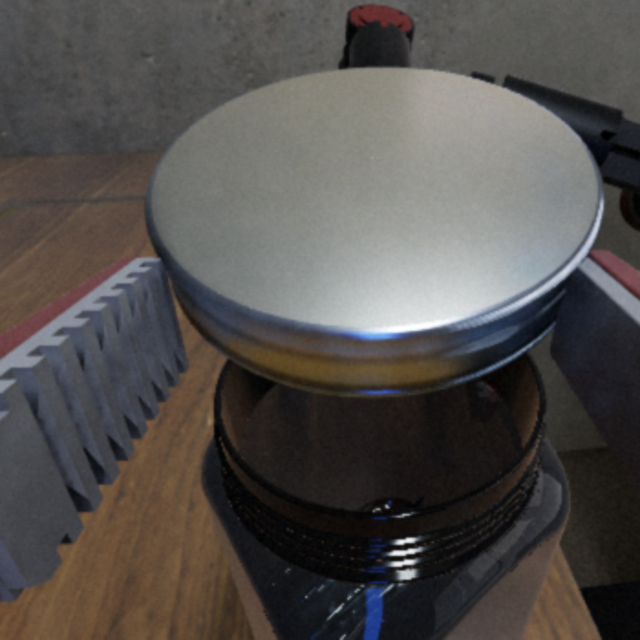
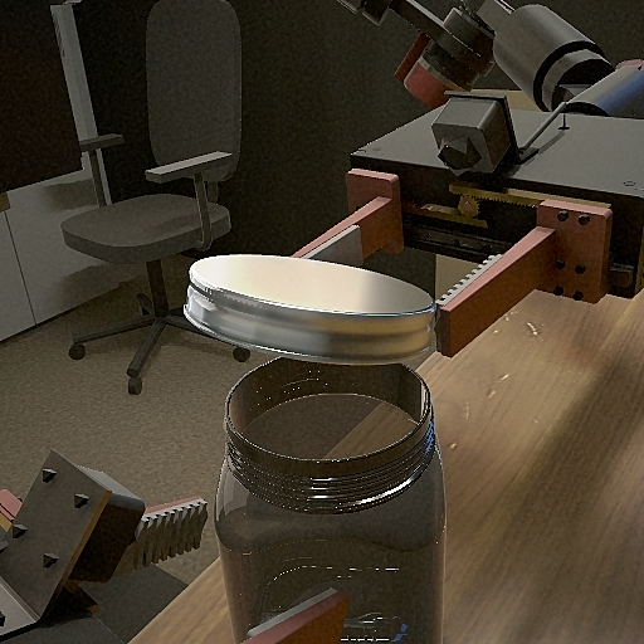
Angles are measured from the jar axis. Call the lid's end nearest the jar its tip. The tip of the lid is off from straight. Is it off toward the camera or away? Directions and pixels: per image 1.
away

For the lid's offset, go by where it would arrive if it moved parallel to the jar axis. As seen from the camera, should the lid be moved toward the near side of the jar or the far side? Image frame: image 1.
near
